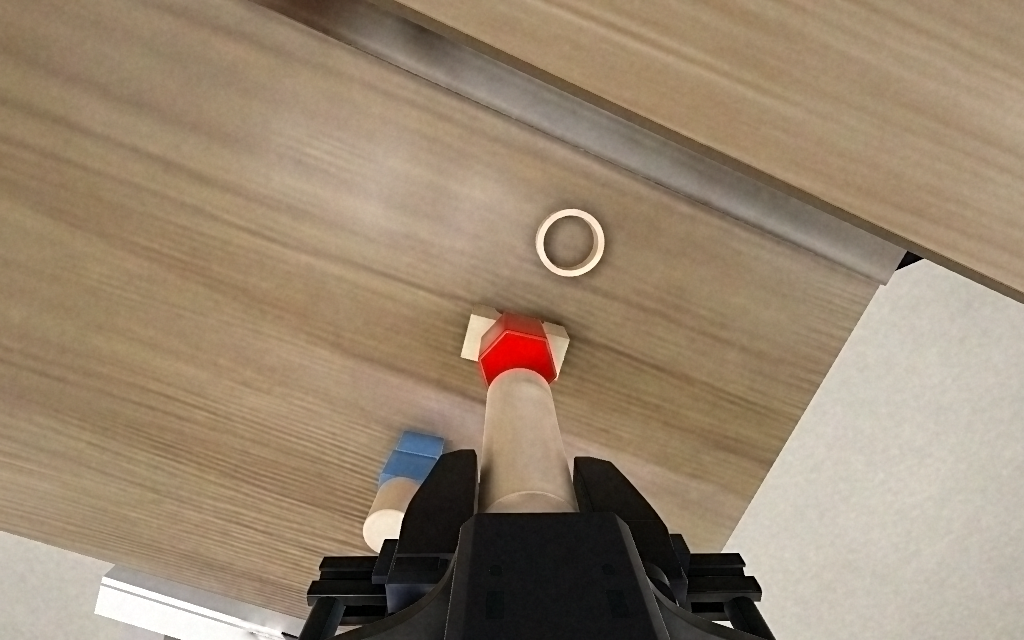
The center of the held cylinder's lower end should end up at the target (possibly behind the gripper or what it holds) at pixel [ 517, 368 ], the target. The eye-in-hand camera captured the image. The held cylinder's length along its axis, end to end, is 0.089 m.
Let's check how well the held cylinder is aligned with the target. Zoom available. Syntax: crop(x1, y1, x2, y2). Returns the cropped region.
crop(350, 230, 660, 540)
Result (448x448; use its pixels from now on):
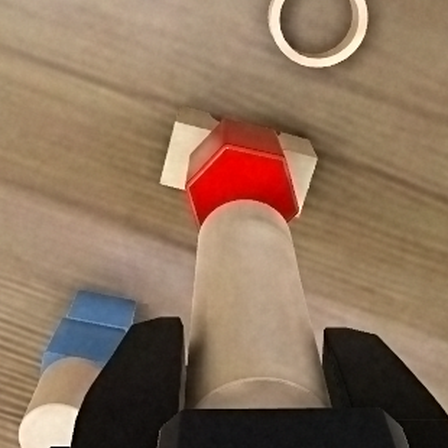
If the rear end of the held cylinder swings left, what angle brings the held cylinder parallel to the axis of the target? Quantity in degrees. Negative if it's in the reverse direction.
0
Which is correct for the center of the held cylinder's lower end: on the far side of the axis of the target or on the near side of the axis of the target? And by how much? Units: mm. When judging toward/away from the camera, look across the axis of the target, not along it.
4.4 mm to the far side
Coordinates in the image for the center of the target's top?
x=242, y=199
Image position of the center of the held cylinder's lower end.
x=244, y=241
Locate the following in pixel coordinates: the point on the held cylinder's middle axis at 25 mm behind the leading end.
x=248, y=279
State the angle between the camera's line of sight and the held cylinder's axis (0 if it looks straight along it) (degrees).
25
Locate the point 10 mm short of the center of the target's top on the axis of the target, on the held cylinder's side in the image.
x=243, y=210
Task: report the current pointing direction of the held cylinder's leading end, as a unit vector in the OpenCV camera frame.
[-0.02, -0.26, 0.96]
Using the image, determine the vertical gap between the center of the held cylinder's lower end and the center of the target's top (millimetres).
25.1
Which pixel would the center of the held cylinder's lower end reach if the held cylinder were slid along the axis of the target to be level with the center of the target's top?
x=242, y=211
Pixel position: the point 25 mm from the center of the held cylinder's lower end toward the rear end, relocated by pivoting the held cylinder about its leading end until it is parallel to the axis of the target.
x=247, y=279
